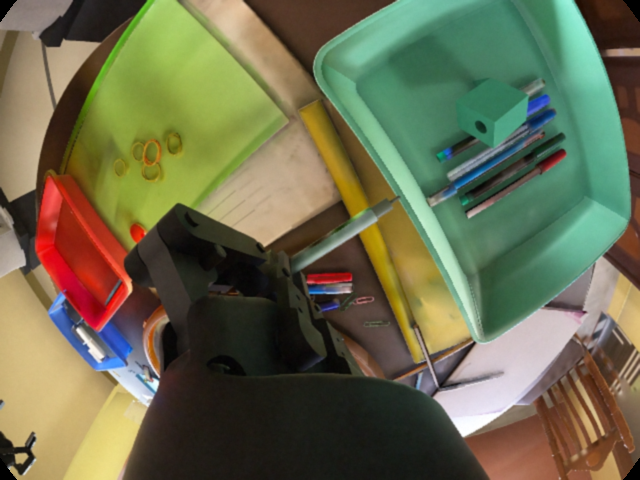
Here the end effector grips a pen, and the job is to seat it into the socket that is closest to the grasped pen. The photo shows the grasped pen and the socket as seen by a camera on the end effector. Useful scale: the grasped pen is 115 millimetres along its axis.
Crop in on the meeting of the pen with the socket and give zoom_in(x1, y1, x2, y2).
zoom_in(290, 80, 530, 320)
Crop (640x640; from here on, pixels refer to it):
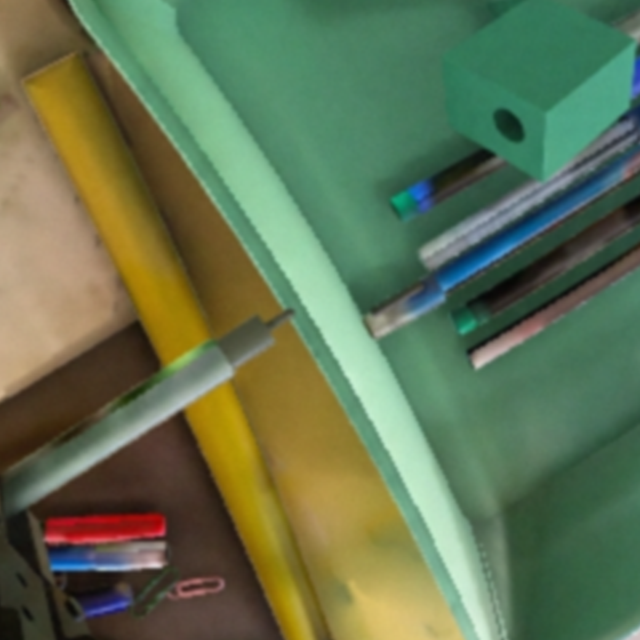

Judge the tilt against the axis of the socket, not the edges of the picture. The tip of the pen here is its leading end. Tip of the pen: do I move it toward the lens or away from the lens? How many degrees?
Away from the lens, 9°

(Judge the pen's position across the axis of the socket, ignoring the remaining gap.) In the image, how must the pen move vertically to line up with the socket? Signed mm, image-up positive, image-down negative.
+3.1 mm

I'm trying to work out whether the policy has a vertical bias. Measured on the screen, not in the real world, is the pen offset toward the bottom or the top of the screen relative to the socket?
Bottom

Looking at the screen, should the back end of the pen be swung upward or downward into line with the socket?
downward

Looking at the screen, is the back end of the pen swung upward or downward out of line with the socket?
upward

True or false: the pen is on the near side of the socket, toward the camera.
True

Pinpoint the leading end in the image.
[294, 309]

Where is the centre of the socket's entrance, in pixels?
[508, 125]

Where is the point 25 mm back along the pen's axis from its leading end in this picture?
[198, 372]

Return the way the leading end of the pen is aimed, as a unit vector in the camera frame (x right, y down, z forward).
[0.82, -0.53, -0.23]

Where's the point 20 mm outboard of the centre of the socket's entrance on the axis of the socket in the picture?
[460, 163]

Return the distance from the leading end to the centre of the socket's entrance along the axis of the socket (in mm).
79.3

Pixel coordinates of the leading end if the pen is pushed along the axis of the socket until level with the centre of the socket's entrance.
[522, 130]

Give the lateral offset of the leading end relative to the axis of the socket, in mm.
4.6
